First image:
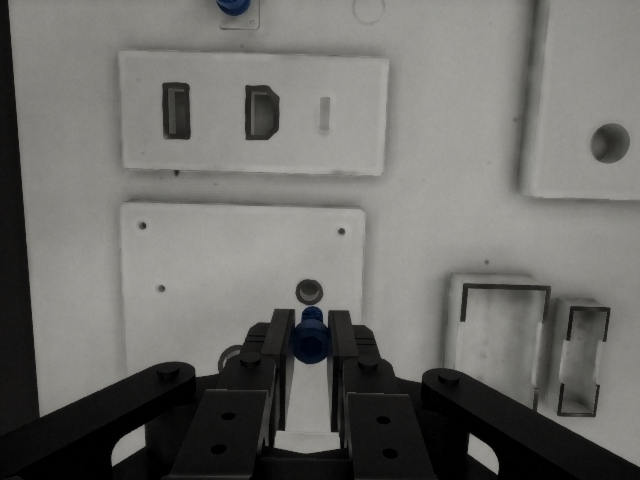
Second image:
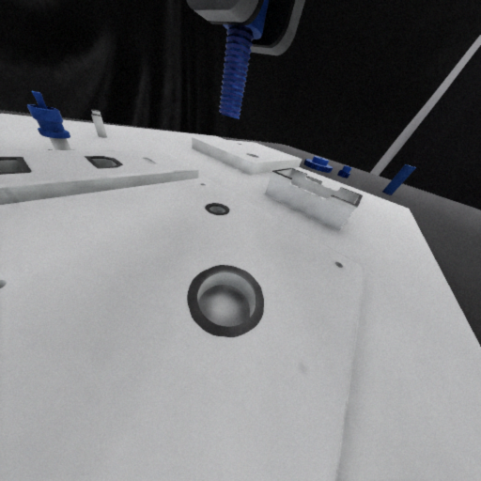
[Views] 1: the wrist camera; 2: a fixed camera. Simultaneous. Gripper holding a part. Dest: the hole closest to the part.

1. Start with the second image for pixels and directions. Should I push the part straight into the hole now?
Not yet. Move the part 3 mm toward the camera. Then slide it straight in.
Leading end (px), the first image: (312, 315)
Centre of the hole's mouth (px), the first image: (309, 292)
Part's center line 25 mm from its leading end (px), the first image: (310, 342)
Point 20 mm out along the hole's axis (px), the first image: (308, 305)
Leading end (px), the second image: (229, 116)
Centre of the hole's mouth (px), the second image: (217, 208)
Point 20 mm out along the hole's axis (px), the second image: (222, 169)
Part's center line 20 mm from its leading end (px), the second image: (240, 31)
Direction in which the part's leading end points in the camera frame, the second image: [-0.22, 0.74, 0.64]
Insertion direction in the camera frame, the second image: [-0.21, 0.75, 0.63]
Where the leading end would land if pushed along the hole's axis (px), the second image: (217, 206)
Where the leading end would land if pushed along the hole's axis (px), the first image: (313, 288)
